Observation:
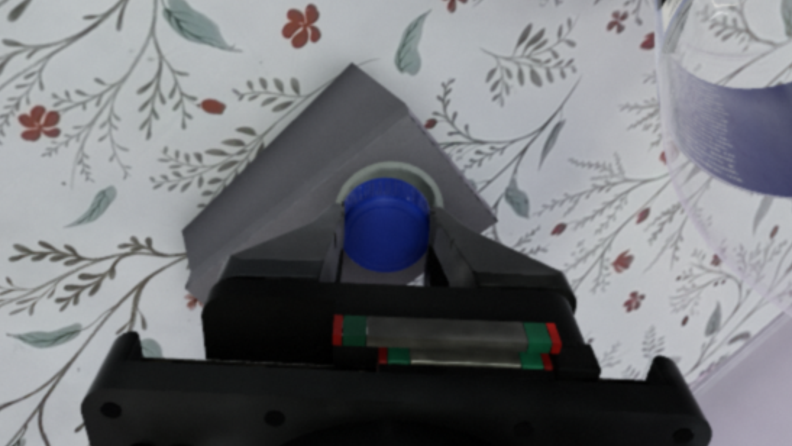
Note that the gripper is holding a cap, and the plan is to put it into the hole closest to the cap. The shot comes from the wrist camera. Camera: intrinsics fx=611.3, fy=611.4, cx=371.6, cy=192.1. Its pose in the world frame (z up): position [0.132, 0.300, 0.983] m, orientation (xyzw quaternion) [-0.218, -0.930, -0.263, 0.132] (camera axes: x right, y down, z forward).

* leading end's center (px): (385, 216)
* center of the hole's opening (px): (389, 211)
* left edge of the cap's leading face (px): (341, 222)
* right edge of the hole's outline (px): (436, 203)
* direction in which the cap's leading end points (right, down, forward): [0.02, -0.50, 0.87]
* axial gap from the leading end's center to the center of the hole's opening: 12.5 mm
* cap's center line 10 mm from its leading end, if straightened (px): (388, 231)
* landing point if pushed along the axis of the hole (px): (382, 200)

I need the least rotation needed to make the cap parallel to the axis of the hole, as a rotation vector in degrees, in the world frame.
[2, -6, -1]

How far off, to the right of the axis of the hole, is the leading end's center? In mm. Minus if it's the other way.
-1.6

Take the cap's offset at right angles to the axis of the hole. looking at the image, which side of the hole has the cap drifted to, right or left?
left

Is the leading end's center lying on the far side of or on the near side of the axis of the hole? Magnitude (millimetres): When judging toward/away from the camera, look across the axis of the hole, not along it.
near side, 5.0 mm

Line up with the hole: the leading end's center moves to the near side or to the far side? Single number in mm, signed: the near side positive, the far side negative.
-5.0

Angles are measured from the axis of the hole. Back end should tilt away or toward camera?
toward

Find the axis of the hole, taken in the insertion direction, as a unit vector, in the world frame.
[-0.27, 0.14, -0.95]
